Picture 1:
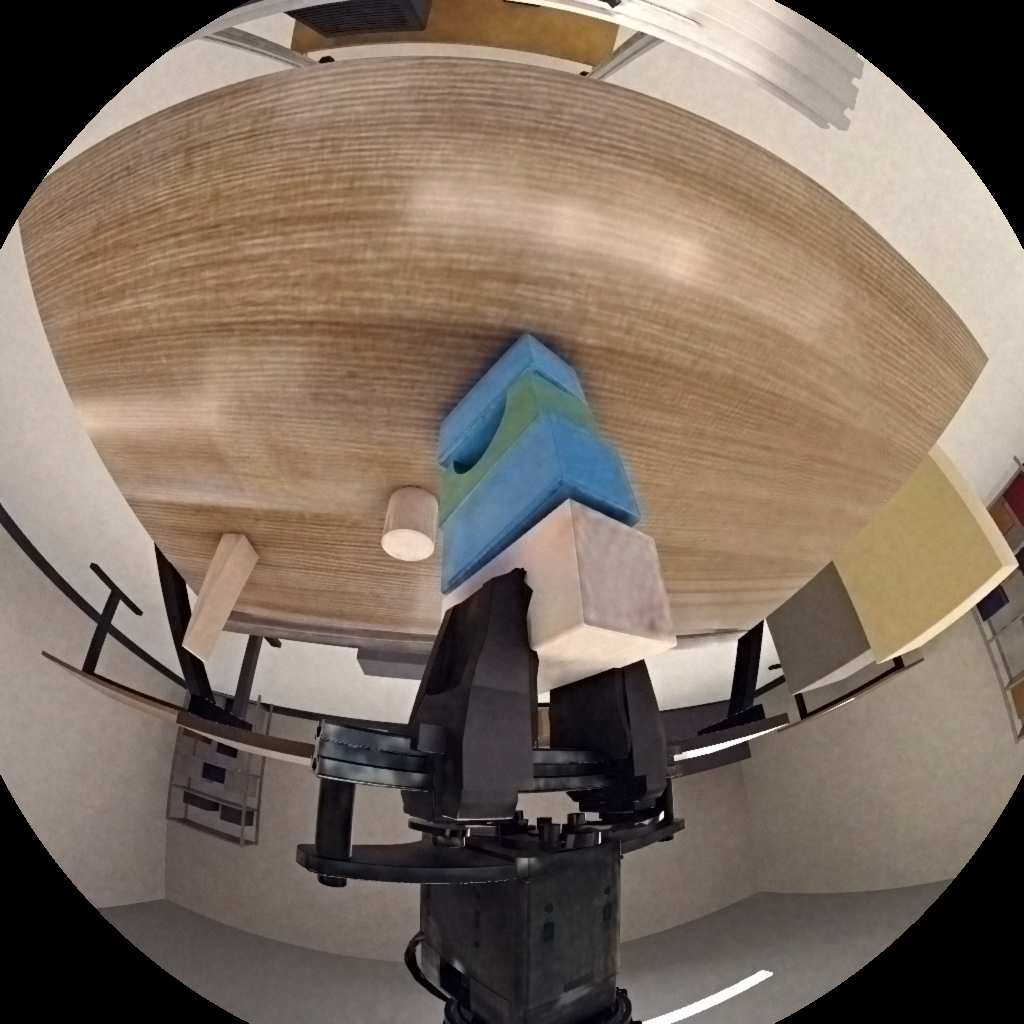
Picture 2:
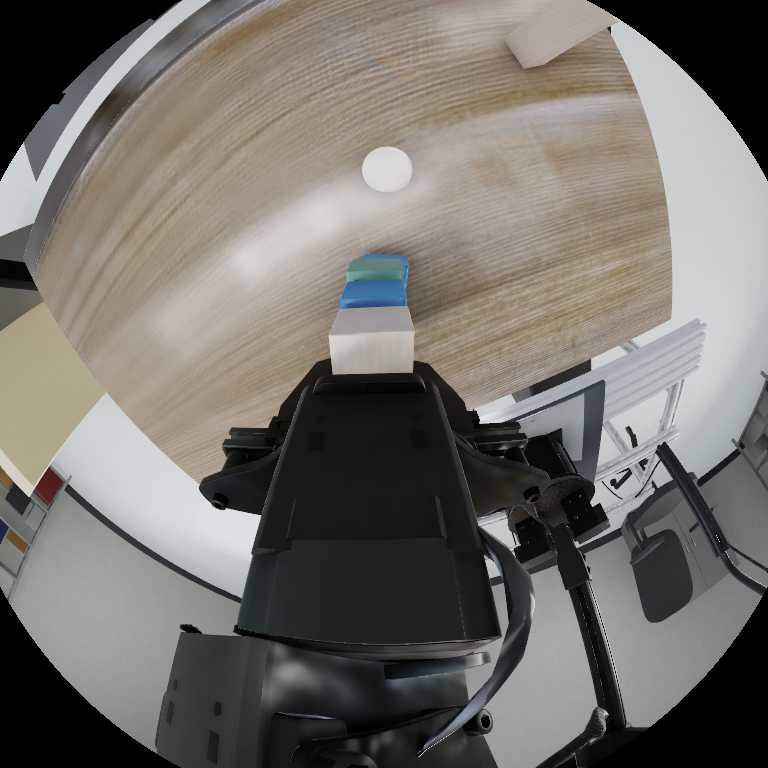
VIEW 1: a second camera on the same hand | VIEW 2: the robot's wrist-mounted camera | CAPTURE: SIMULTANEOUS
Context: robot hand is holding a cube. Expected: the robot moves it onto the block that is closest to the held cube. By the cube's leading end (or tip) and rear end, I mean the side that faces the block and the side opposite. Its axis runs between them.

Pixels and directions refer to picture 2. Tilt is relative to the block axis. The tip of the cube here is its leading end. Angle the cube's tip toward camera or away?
toward
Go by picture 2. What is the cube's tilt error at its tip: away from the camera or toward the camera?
The tip is off by 3.2° away from the camera.
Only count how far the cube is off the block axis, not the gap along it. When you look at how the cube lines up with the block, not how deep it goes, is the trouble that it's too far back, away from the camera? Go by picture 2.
Yes
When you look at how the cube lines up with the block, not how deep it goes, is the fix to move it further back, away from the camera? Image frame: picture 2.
No
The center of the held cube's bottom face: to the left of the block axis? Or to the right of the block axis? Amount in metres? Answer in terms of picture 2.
0.000 m
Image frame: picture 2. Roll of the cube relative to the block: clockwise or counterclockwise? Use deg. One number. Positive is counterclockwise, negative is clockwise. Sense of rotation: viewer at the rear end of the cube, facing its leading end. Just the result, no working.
-0.4
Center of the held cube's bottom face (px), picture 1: x=537, y=572
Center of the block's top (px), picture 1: x=532, y=562
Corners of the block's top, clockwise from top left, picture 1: x=438, y=594, x=562, y=477, x=645, y=521, x=513, y=615
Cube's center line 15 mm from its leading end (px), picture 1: x=540, y=621
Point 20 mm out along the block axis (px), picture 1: x=537, y=625
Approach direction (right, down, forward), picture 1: [-0.04, -0.75, 0.66]
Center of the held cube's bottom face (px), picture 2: x=375, y=367
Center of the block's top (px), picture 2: x=375, y=359
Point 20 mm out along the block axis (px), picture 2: x=374, y=383
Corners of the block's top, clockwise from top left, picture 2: x=338, y=298, x=407, y=296, x=404, y=408, x=349, y=409
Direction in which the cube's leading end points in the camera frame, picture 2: [-0.01, -0.53, 0.85]
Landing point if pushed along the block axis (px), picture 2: x=375, y=362
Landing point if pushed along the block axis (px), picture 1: x=536, y=559
